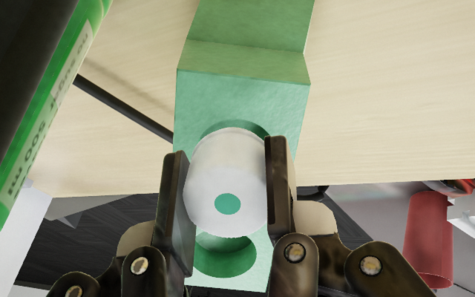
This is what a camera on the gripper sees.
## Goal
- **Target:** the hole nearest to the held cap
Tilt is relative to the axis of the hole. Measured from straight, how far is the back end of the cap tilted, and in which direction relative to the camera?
2°, toward the camera
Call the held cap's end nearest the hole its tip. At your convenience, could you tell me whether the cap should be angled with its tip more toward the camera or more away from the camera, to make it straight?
Toward
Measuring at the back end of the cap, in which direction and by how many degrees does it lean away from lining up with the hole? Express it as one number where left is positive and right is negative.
+3°
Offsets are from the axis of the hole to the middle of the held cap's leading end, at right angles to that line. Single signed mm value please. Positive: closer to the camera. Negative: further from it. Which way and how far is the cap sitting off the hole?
11.7
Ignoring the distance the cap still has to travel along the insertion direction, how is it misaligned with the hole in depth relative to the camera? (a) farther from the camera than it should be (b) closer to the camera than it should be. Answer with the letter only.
b
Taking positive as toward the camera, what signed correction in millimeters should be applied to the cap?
-11.7 mm
